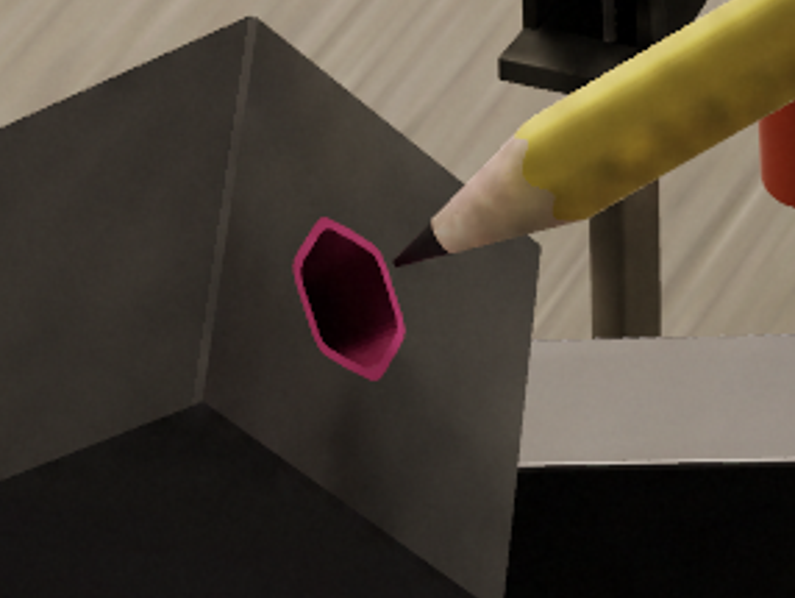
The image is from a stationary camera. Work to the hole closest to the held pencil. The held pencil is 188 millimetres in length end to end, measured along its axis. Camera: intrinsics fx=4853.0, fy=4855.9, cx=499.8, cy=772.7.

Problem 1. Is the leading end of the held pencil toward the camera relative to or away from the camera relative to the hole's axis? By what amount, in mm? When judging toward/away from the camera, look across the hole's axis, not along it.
Away, 2.2 mm
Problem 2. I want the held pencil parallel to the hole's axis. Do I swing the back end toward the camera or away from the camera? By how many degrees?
Toward, 10.8 deg
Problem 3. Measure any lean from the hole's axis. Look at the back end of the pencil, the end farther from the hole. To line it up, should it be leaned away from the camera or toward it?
Toward it
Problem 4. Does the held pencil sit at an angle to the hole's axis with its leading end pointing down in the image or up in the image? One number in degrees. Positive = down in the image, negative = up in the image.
7.6
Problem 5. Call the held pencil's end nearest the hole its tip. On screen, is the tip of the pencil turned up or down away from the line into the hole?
down
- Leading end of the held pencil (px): [395, 263]
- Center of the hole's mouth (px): [349, 299]
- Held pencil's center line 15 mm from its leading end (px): [585, 152]
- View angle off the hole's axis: 54.4 deg
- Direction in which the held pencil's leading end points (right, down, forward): [-0.80, 0.41, 0.43]
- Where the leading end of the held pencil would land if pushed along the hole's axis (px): [362, 276]
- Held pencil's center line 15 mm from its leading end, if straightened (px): [580, 189]
